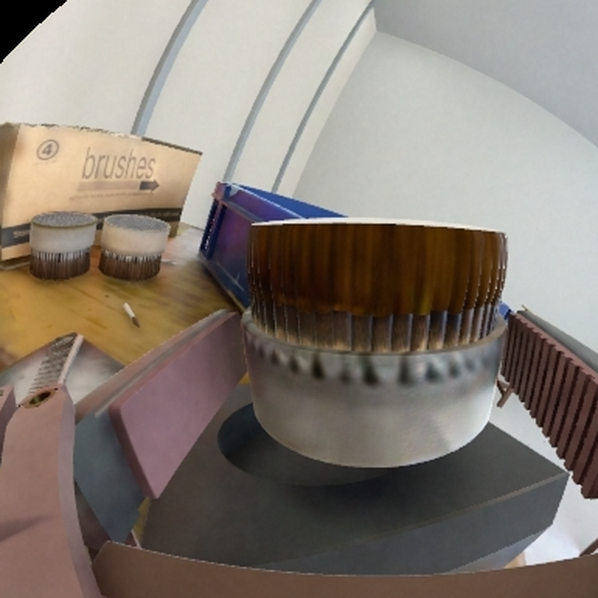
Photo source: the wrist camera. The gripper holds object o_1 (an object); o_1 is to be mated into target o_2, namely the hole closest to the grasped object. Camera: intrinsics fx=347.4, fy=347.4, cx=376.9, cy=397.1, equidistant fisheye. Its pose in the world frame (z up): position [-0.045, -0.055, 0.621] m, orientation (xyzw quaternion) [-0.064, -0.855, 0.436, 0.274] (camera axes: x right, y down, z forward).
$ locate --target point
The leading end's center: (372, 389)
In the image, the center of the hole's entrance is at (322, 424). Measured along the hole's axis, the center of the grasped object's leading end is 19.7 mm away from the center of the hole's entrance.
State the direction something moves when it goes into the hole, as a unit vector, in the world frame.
[-0.28, 0.31, -0.91]
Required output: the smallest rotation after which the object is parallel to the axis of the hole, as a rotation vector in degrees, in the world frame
[8, -4, -4]
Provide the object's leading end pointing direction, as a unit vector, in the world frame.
[-0.35, 0.16, -0.92]
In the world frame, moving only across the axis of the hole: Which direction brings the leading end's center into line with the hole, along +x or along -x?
+x
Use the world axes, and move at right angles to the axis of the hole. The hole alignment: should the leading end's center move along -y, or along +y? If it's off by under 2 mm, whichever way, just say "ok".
-y
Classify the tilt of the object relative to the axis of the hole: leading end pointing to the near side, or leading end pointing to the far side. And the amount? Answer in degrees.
far side, 10°
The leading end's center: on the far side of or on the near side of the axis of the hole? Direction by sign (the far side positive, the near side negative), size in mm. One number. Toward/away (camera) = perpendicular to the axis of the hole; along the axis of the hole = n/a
-13.3
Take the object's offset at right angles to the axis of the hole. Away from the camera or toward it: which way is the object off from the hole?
toward
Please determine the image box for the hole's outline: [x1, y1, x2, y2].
[217, 389, 428, 485]
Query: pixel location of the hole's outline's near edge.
(314, 486)
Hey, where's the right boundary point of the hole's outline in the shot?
(426, 424)
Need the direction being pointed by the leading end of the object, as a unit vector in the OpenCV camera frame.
[-0.03, 0.86, 0.51]
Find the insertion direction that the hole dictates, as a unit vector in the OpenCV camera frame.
[-0.04, 0.93, 0.35]
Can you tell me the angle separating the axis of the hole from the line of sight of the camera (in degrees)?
65°
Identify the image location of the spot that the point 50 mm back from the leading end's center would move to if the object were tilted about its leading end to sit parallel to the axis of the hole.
(377, 241)
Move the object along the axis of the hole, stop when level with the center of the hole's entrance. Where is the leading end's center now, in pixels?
(370, 440)
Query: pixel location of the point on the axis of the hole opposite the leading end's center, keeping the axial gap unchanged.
(321, 377)
